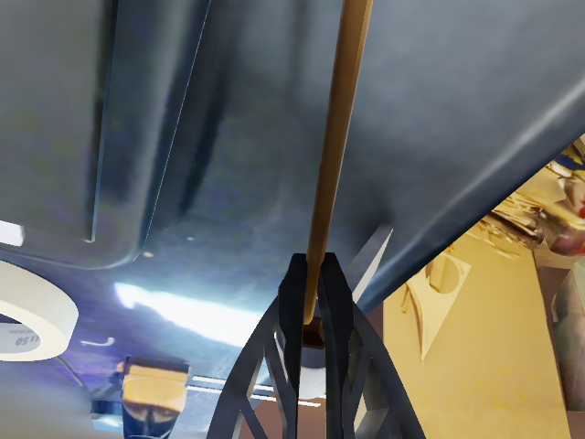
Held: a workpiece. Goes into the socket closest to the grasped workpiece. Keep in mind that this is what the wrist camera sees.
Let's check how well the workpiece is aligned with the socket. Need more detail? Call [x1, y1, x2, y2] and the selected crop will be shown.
[240, 230, 370, 360]
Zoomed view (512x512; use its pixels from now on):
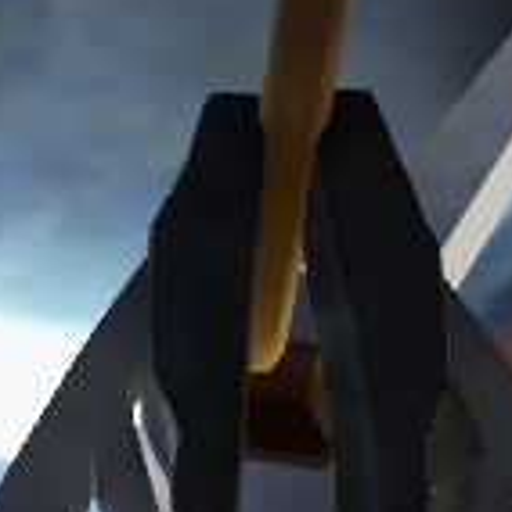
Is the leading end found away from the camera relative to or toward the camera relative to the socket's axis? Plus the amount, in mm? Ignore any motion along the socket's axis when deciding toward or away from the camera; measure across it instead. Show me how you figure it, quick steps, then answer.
Leading end at [255, 348], socket at [286, 400]
Gap along the axis ≈ 8.0 mm
Pushed straight in, it lands at [248, 387]
Its miss has a component of 4.4 px away from the camera
Scale that way ≈ 11.03 px/mm
Offset = 4.4 / 11.03 = 0.4 mm
Answer: away, 0.4 mm
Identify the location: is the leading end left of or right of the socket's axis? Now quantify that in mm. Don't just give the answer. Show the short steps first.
Leading end at [255, 348], socket at [286, 400]
Gap along the axis ≈ 8.0 mm
Pushed straight in, it lands at [248, 387]
Its miss has a component of 40.1 px left
Scale that way ≈ 11.78 px/mm
Offset = 40.1 / 11.78 = 3.4 mm
Answer: left, 3.4 mm
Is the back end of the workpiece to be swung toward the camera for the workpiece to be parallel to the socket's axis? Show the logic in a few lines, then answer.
If it were straight, the workpiece would be seen about 25° from end-on
It's seen about 32° from end-on
Its back end leans 32 - 25 = 7° away from the camera, so its leading end points toward the camera
Answer: yes
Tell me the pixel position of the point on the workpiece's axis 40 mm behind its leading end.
[309, 22]
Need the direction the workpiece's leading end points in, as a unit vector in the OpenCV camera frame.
[-0.07, 0.69, 0.72]
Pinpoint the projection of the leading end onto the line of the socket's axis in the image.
[295, 361]
